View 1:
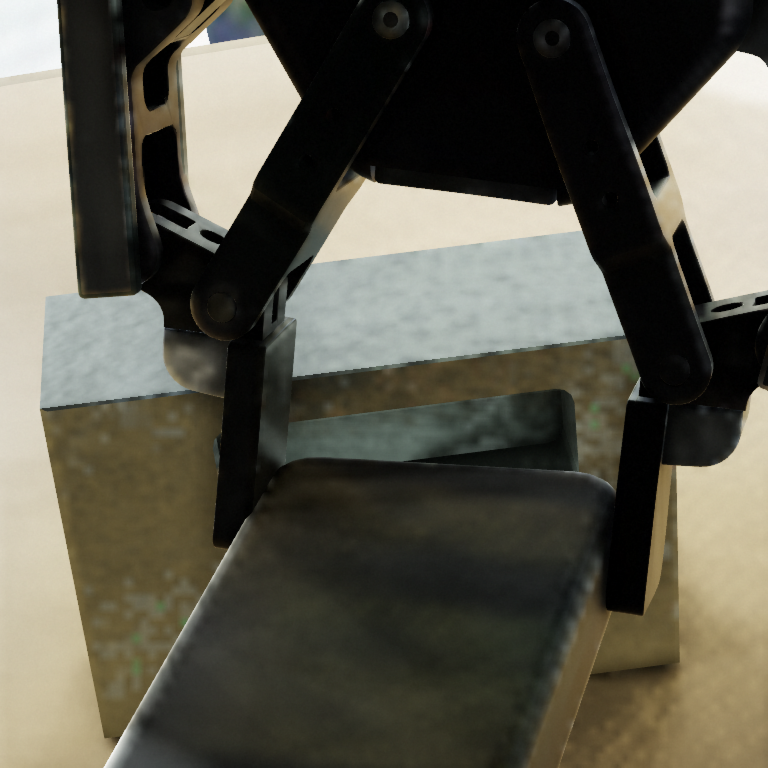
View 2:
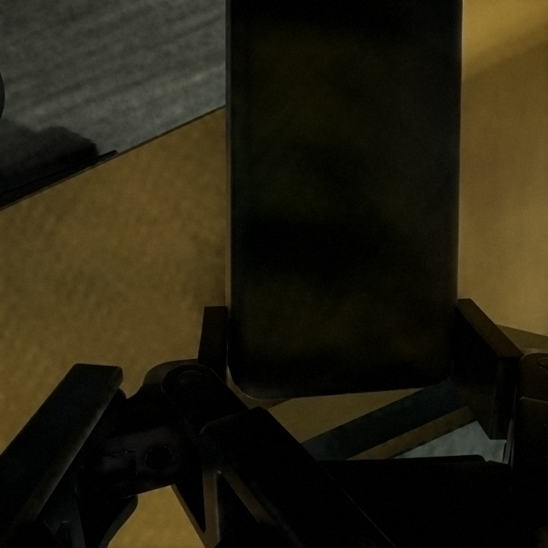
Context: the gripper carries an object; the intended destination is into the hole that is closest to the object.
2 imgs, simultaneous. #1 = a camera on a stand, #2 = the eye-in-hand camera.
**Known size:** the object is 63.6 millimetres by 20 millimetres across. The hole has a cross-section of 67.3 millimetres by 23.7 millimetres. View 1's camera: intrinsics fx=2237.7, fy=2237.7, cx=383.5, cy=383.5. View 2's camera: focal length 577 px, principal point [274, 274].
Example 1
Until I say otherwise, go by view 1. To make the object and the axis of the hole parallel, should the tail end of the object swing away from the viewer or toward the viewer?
Away

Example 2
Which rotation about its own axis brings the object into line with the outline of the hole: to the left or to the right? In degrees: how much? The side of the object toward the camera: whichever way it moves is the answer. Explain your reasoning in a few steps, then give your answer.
Across its leading end, its midline runs from [310, 497] to [605, 517]
Matched to the hole, that would run from [310, 499] to [605, 515]
So it's rolled about 1° to the right
So: Left, 1 degree

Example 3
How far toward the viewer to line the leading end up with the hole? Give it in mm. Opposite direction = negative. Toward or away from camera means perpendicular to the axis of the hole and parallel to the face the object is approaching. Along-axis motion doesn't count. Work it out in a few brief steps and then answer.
View 1: leading end at [455, 507], hole at [398, 462]
View 2: leading end at [337, 386], hole at [383, 423]
Let g be the gap along the axis, d the offset away from view 1's camera, and s the offset to the right in view 1
s ≈ 8.5 mm
In view 1 it looks 9.8 mm out along the axis: 0.56 g + 0.83 d - 0.02 s = 9.8
In view 2 it looks 13.8 mm out along the axis: 0.93 g + 0.36 d - 0.12 s = 13.8
Solving: g = 15.3 mm, d = 1.7 mm
So: 1.7
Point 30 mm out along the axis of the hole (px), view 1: [417, 557]
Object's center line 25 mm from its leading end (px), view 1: [423, 579]
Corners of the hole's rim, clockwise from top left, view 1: [210, 432], [575, 386], [580, 492], [226, 537]
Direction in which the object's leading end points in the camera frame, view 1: [0.25, -0.44, 0.86]
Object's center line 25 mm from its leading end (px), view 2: [338, 300]
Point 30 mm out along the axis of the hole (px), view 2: [348, 328]
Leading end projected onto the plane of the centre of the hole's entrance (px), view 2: [356, 434]
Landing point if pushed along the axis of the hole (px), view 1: [445, 460]

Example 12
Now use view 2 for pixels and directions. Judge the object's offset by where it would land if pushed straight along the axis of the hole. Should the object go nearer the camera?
No

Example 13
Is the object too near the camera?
Yes
